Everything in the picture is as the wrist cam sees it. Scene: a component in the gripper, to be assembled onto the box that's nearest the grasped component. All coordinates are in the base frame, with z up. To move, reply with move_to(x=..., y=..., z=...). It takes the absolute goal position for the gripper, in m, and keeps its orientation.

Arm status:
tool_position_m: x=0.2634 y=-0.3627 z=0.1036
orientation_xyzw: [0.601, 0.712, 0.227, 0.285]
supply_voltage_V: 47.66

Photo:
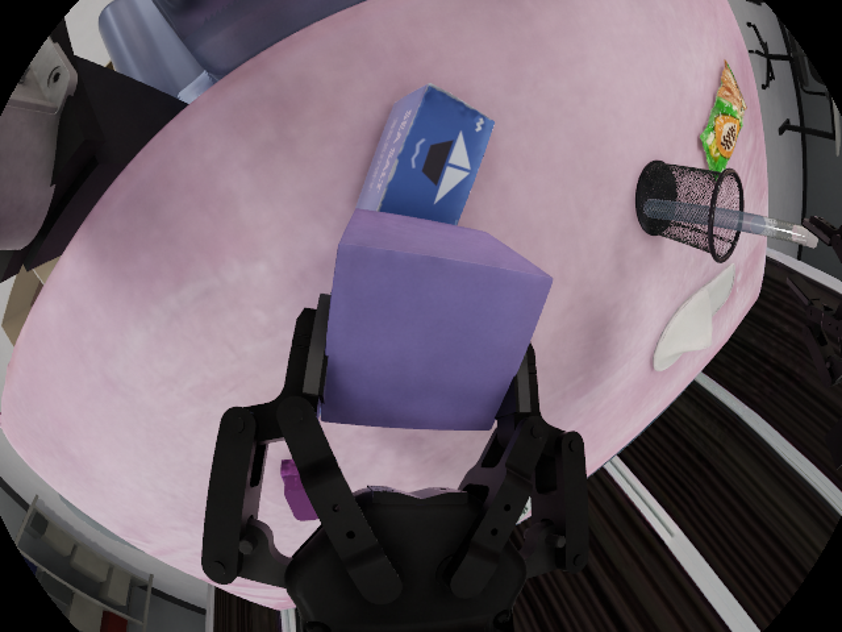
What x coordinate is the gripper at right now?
0.2634
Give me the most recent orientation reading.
[0.601, 0.712, 0.227, 0.285]
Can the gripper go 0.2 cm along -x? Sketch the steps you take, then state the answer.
Now at x=0.2634 y=-0.3627 z=0.1036
Move by x=-0.0020 y=0.0000 z=0.0000
x: 0.2634 - 0.0020 = 0.2614
y: -0.3627 + 0.0000 = -0.3627
z: 0.1036 + 0.0000 = 0.1036
=> move_to(x=0.2614, y=-0.3627, z=0.1036)
